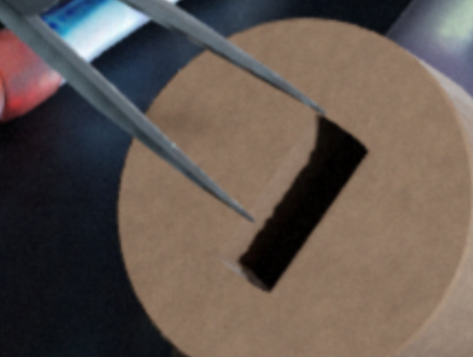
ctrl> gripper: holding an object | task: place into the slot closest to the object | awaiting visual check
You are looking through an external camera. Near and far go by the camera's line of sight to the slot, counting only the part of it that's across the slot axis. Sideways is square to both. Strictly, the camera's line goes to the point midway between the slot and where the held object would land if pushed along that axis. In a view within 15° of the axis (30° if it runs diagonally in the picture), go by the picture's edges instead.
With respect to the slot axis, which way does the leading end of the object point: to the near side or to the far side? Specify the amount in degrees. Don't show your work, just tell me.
Near side, 2.9°
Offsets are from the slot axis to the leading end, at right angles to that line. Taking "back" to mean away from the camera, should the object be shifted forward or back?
back
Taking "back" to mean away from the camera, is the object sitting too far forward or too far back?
too far forward
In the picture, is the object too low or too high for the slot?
It's too high in the picture.
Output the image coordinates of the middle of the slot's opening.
(293, 203)
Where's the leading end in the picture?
(288, 166)
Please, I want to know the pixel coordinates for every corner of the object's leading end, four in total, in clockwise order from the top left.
(322, 109), (328, 113), (255, 223), (249, 220)
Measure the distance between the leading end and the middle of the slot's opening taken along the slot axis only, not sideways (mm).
12.0 mm
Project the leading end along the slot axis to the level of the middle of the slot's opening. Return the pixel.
(323, 185)
